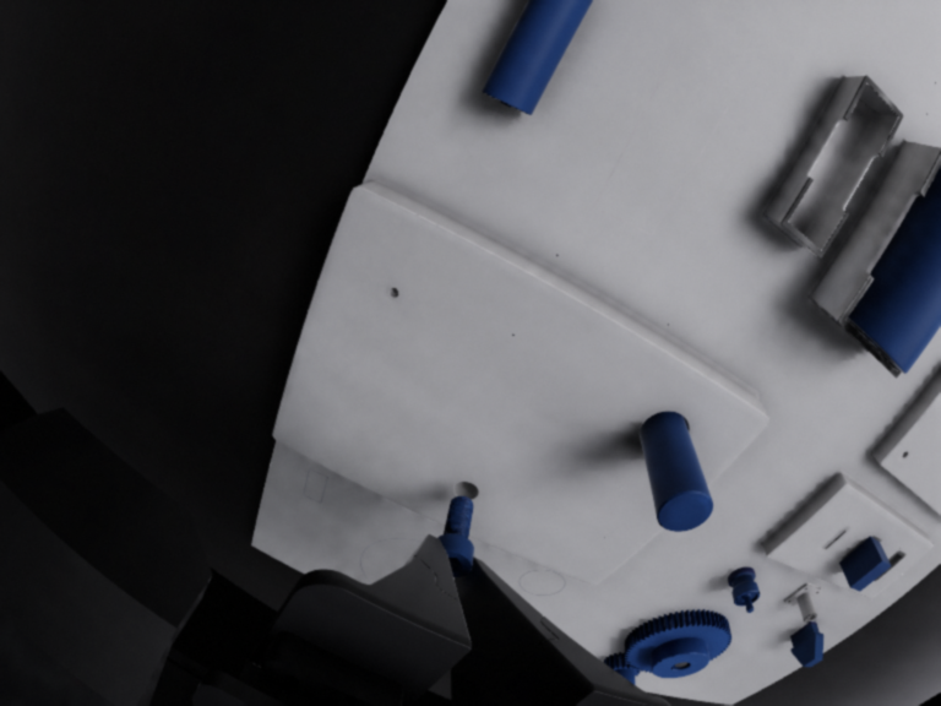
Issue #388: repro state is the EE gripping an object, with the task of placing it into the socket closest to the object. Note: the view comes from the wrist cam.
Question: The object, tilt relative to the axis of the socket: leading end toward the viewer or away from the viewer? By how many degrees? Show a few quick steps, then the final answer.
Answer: If it were straight, the object would be seen about 47° from end-on
It's seen about 43° from end-on
Its back end leans 47 - 43 = 4° toward the viewer, so its leading end points away from the viewer
Answer: away, 4°
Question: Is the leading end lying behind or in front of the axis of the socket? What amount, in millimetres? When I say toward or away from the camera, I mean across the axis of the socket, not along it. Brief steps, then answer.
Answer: Leading end at (462, 504), socket at (465, 491)
Gap along the axis ≈ 9.3 mm
Pushed straight in, it lands at (466, 486)
Its miss has a component of 4.8 px toward the viewer
Scale that way ≈ 1.92 px/mm
Offset = 4.8 / 1.92 = 2.5 mm
Answer: in front, 2.5 mm
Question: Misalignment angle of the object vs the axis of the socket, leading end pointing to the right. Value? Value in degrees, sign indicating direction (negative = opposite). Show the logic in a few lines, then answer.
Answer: Leading end at (462, 504)
20 mm back along its center line: (454, 546)
If it were straight, that would be at (451, 548)
The difference has a component of 2.4 px to the right
At about 3.17 px/mm, that's 2.4 / 3.17 = 0.8 mm
Its back end leans asin(0.8 / 20) = 2° that way, so its leading end points to the left
Answer: -2
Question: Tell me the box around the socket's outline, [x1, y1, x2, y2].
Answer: [453, 482, 478, 499]
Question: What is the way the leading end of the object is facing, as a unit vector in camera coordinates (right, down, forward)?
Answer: [0.11, -0.41, 0.90]
